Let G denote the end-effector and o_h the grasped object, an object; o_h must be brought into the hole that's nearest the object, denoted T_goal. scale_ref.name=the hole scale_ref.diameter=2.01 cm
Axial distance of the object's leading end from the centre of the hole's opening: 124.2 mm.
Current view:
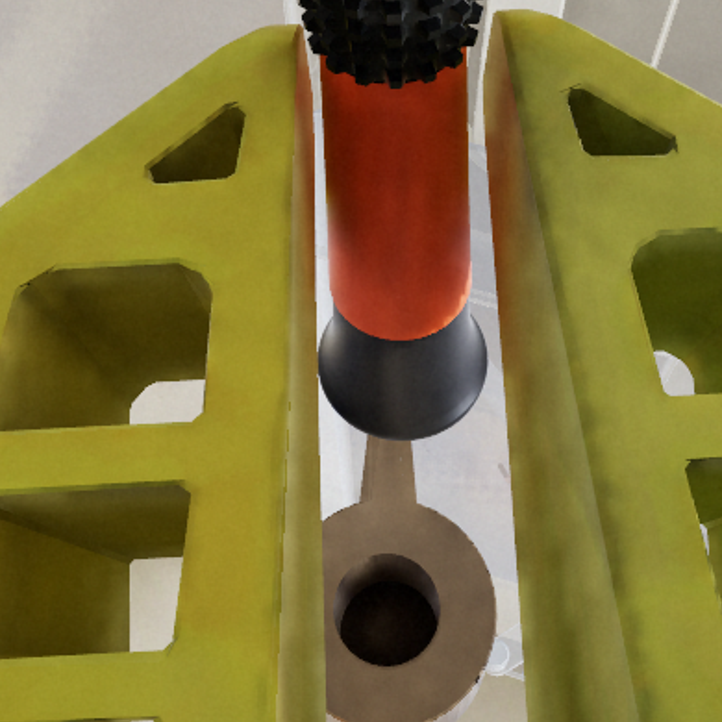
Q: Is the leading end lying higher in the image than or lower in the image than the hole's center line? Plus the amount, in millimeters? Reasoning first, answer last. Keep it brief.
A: Leading end at [402, 365], hole at [386, 608]
Gap along the axis ≈ 124.2 mm
Pushed straight in, it lands at [408, 618]
Its miss has a component of 10.0 px toward the bottom of the picture
Scale that way ≈ 5.63 px/mm
Offset = 10.0 / 5.63 = 1.8 mm
Final answer: 1.8 mm lower

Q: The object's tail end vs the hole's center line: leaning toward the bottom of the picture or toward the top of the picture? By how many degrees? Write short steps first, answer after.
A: Leading end at [402, 365]
30 mm back along its center line: [397, 188]
If it were straight, that would be at [399, 213]
The difference has a component of 25.2 px toward the top of the picture
At about 11.4 px/mm, that's 25.2 / 11.4 = 2.2 mm
Its tail end leans asin(2.2 / 30) = 4° that way, so its leading end points toward the bottom of the picture
Final answer: 4 degrees up

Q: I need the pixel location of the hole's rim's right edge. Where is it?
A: [440, 608]

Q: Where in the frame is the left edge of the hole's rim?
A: [333, 608]

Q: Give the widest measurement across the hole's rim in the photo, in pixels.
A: 113

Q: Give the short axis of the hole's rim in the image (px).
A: 106

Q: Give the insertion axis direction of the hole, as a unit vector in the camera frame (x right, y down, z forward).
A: [0.02, 0.54, 0.84]

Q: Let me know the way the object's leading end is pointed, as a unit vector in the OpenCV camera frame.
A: [0.03, 0.60, 0.80]

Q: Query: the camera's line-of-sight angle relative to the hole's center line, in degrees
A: 11
